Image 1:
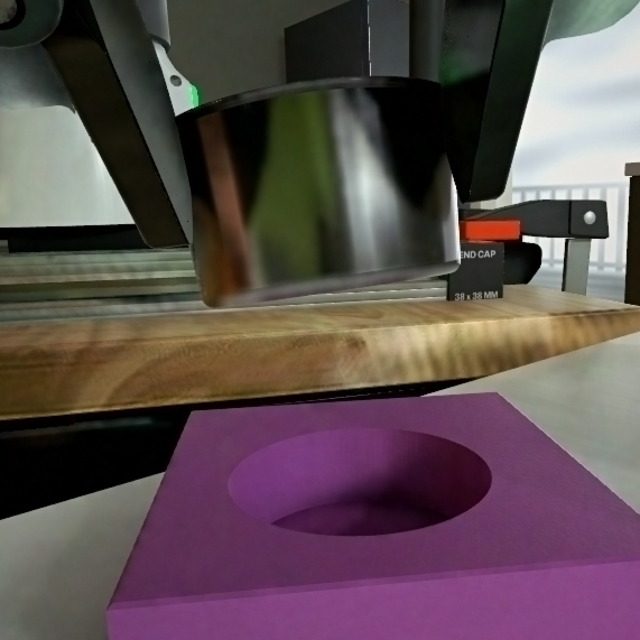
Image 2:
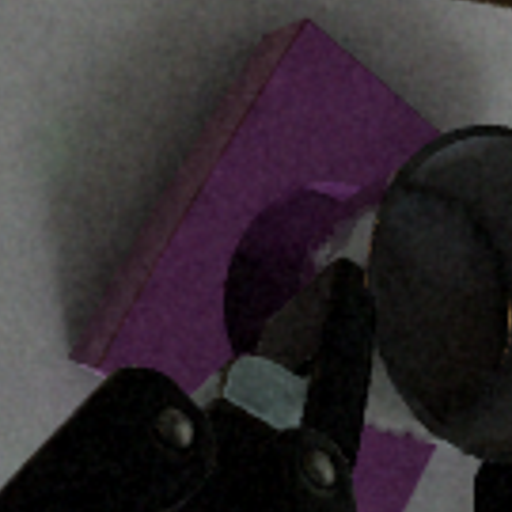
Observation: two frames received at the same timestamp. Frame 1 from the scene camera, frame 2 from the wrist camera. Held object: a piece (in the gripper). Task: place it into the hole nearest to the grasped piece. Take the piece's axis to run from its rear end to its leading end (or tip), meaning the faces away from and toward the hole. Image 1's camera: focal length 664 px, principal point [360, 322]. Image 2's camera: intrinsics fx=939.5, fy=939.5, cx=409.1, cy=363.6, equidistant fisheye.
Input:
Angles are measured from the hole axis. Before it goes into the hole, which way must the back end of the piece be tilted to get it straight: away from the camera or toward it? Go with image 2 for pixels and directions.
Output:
The back end must be tilted 2° away from the camera.
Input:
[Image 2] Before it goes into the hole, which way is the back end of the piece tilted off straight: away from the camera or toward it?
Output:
The back end is tilted 2° toward the camera.
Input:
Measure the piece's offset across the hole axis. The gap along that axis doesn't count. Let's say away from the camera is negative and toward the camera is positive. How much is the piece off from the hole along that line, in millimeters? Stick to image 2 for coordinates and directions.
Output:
+4.6 mm
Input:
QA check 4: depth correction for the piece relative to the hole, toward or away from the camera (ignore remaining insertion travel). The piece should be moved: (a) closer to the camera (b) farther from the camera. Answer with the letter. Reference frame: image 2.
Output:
b
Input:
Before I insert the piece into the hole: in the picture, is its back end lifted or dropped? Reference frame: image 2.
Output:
Lifted
